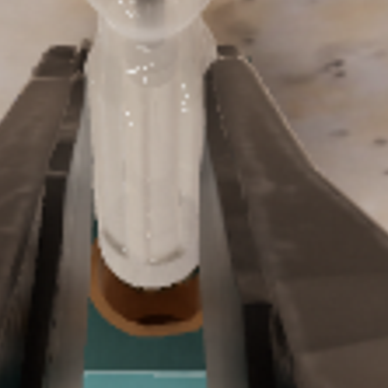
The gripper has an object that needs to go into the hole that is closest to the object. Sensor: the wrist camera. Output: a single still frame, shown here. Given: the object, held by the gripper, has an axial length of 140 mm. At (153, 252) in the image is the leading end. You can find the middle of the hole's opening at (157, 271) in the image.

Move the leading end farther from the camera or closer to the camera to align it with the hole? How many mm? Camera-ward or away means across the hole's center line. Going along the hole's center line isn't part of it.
Closer, 2.1 mm
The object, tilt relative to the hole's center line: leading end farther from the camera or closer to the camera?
Farther
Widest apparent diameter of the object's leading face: 93 px
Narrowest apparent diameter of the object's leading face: 89 px
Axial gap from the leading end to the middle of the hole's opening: 1.2 mm
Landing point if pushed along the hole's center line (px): (153, 256)
